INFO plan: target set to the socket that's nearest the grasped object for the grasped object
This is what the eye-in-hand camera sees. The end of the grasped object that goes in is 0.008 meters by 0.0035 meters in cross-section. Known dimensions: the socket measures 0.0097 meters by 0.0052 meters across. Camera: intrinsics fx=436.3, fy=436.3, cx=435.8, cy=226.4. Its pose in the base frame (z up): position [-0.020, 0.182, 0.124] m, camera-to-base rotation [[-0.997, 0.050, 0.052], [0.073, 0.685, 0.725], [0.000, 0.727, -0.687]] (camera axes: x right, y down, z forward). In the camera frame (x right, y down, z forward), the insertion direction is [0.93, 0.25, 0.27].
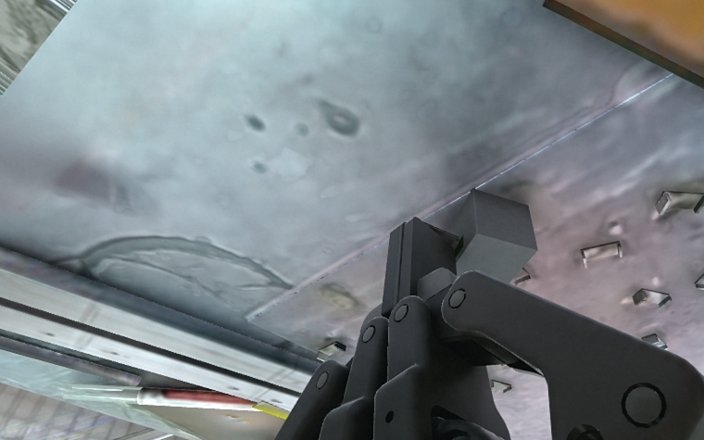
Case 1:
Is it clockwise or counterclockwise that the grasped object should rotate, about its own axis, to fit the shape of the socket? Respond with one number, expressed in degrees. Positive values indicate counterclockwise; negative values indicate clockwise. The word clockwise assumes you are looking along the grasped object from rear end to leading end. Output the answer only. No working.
-9
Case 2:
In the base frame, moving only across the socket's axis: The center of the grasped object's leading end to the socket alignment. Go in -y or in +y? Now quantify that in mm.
+y, 2.4 mm
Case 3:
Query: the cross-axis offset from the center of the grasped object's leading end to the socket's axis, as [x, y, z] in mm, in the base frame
[1.2, 2.4, -2.3]
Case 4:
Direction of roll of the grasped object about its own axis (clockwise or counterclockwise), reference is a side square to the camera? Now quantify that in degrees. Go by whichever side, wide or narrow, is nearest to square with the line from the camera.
clockwise, 35°
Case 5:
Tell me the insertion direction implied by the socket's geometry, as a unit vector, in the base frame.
[-0.90, 0.44, 0.00]
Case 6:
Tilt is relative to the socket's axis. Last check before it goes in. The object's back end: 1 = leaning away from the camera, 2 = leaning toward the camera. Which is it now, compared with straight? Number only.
1
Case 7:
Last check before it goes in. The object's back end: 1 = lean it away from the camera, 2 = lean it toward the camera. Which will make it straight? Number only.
2
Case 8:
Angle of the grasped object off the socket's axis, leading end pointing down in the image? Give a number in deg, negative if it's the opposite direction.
+8
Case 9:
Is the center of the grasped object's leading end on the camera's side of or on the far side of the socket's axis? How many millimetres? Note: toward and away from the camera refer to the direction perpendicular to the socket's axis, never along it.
camera's side, 3.5 mm
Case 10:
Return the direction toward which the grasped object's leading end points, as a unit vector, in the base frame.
[-0.87, 0.46, 0.16]
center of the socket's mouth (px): [457, 248]
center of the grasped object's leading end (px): [454, 247]
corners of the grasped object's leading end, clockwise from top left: [459, 236], [459, 242], [449, 257], [450, 252]
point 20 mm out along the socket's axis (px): [407, 235]
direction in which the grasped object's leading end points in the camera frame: [0.91, 0.39, 0.17]
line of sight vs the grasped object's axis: 77°
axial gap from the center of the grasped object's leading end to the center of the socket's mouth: 2.6 mm
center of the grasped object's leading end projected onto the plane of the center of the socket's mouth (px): [461, 249]
